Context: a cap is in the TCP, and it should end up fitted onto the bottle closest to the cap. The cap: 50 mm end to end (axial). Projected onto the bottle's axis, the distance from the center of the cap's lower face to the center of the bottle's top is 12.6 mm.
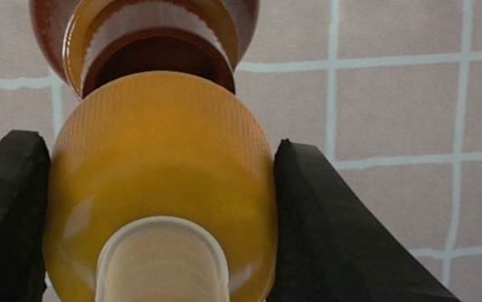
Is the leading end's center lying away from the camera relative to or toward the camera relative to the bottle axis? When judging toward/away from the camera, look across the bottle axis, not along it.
away
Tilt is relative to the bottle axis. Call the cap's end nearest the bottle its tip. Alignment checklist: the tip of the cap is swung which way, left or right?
right
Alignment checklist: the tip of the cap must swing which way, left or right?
left
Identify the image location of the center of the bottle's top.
(159, 99)
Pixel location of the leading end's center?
(162, 171)
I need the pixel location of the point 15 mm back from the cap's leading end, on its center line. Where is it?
(159, 234)
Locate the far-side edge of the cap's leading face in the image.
(174, 265)
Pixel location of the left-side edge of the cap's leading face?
(52, 182)
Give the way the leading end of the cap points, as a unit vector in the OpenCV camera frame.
[0.00, -0.27, 0.96]
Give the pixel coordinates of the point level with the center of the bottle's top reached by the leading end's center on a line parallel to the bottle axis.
(156, 129)
